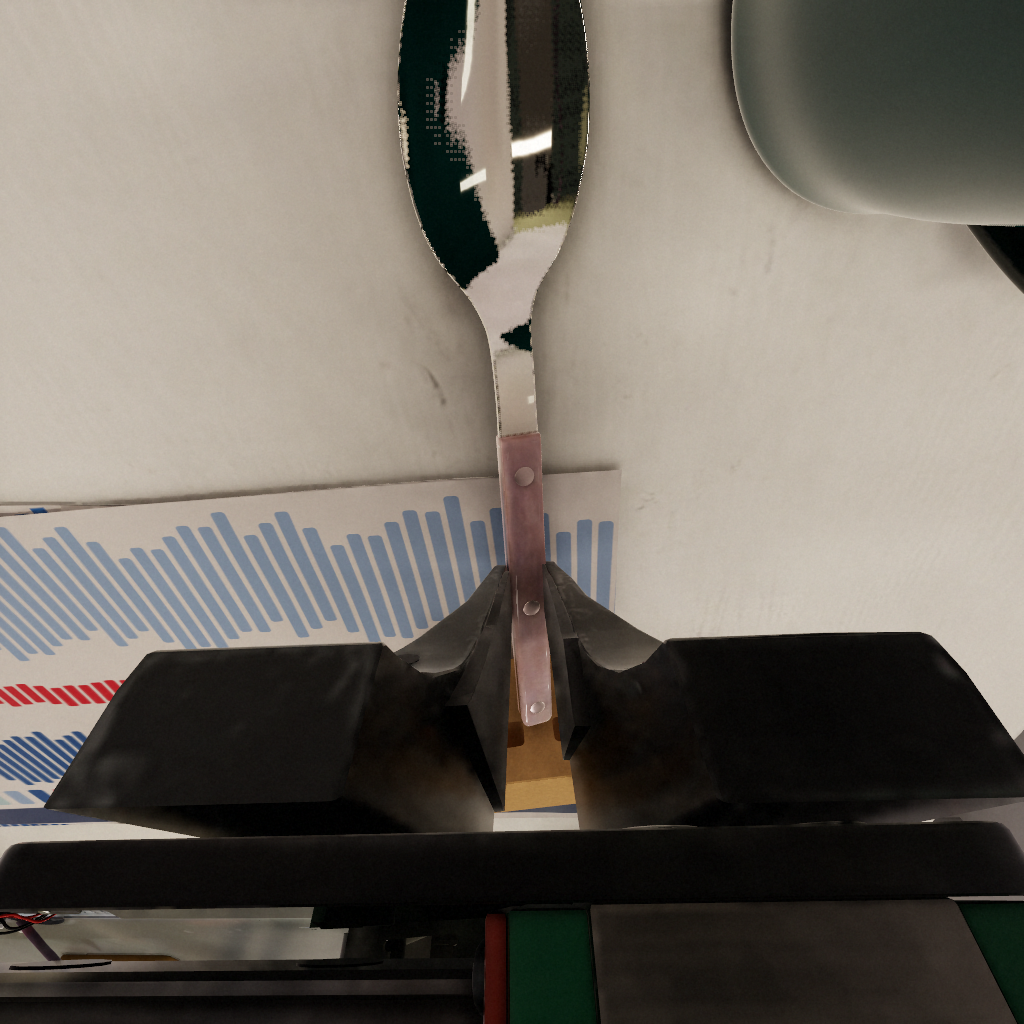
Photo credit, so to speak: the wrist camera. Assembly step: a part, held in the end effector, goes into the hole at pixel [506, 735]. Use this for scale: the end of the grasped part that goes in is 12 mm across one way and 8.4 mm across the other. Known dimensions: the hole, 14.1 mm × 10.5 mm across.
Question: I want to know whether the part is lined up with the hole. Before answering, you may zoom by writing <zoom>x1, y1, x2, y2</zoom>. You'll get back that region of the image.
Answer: <zoom>450, 590, 630, 770</zoom>
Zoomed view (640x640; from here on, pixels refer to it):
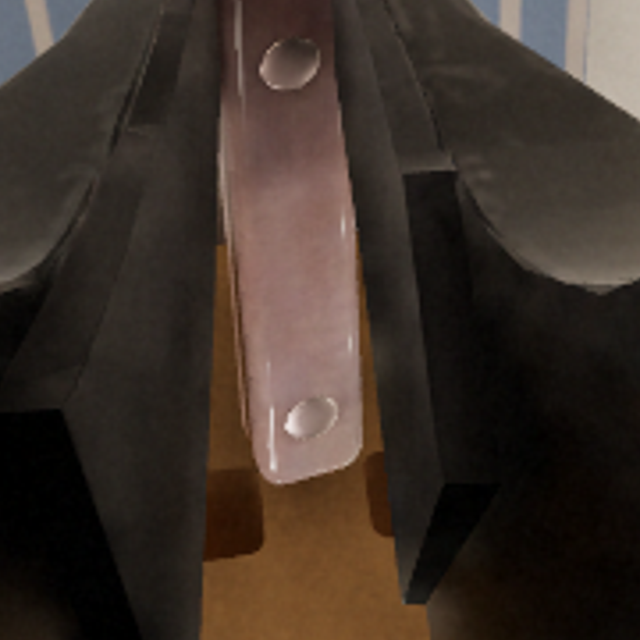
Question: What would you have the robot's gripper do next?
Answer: Swing the part's tail end 2.5° left and 8.4° to the near side, pivoting on its leading end. Twist it 12.6° clockwise, as seen from its tail end. Move the part 12.3 mm left and 2.0 mm to the far side. Then slide it straight in.
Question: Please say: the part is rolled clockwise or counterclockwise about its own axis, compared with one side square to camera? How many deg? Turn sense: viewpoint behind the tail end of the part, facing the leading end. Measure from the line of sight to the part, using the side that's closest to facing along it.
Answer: counterclockwise, 15.3°
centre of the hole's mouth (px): (201,515)
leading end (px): (304,459)
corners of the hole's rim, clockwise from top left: (139,478), (258,465), (267,554), (141,568)
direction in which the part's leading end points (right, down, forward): [0.07, 0.90, 0.43]
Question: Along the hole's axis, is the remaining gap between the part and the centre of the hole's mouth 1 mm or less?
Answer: no
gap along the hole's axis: 11.0 mm
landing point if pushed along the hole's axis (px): (310,514)
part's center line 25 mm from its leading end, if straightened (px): (288,320)
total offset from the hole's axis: 12.4 mm
